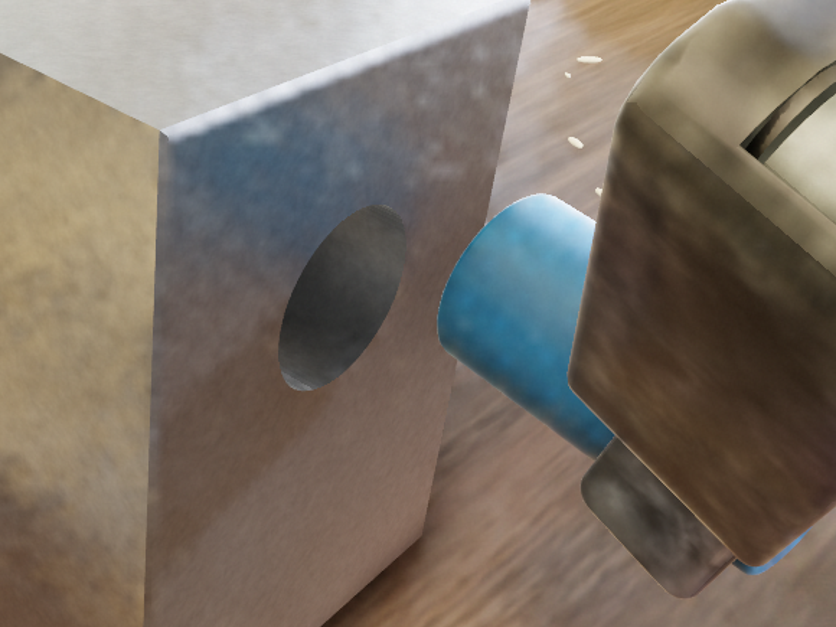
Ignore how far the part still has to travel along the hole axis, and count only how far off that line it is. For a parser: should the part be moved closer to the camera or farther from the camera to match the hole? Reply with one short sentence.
It should be moved closer to the camera.

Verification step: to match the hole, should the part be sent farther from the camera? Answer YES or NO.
NO

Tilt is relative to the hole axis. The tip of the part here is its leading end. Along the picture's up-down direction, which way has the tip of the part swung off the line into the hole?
Upward

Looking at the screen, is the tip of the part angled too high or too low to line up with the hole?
Too high

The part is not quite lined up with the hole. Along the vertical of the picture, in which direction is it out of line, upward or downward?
Upward

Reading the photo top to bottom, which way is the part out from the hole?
Toward the top

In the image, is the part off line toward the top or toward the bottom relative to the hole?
Toward the top

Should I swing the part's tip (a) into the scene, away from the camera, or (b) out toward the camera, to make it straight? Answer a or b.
b
